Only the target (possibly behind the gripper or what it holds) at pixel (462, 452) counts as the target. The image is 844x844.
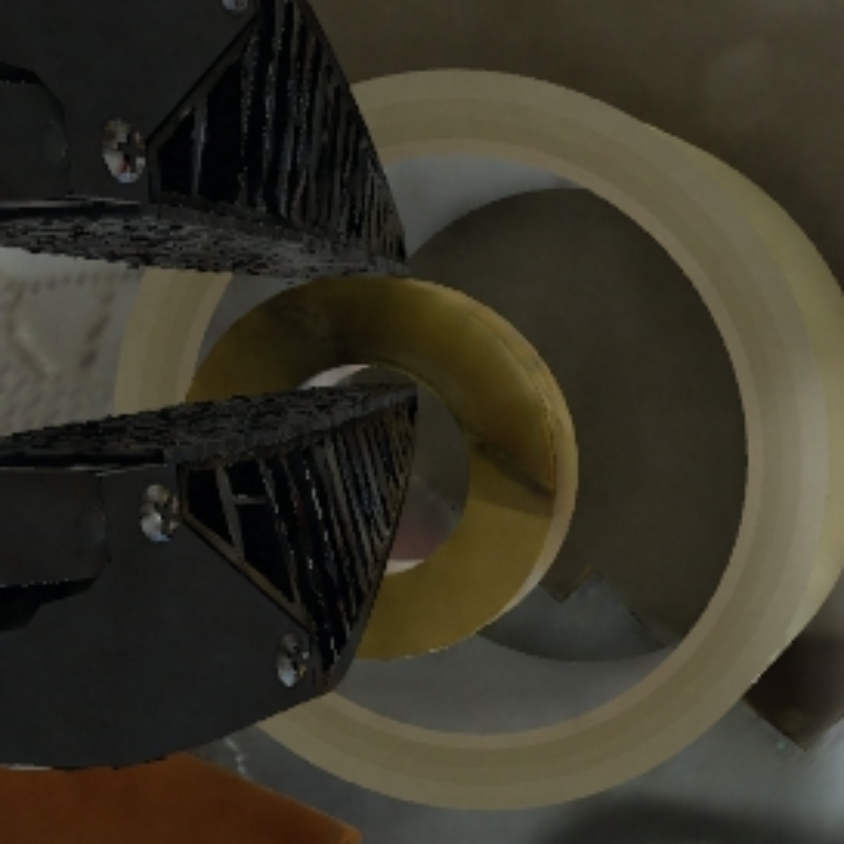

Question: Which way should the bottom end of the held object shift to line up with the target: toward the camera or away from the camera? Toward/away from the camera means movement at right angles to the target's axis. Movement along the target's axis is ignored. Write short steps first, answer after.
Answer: Leading end at (399, 463), target at (462, 452)
Gap along the axis ≈ 4.1 mm
Pushed straight in, it lands at (412, 460)
Its miss has a component of 51.1 px away from the camera
Scale that way ≈ 7.28 px/mm
Offset = 51.1 / 7.28 = 7.0 mm
Answer: toward
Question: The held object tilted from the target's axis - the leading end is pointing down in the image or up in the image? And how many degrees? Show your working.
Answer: Leading end at (399, 463)
10 mm back along its center line: (369, 470)
If it were straight, that would be at (364, 469)
The difference has a component of 1.4 px down in the image
At about 8.23 px/mm, that's 1.4 / 8.23 = 0.2 mm
Its back end leans asin(0.2 / 10) = 1° that way, so its leading end points up in the image
Answer: 1 degree up
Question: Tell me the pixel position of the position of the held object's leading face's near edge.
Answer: (575, 428)
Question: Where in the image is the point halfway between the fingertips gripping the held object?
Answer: (376, 332)
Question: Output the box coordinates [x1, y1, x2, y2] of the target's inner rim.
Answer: [187, 154, 747, 734]
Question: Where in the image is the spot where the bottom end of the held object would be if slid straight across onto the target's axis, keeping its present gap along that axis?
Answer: (450, 454)
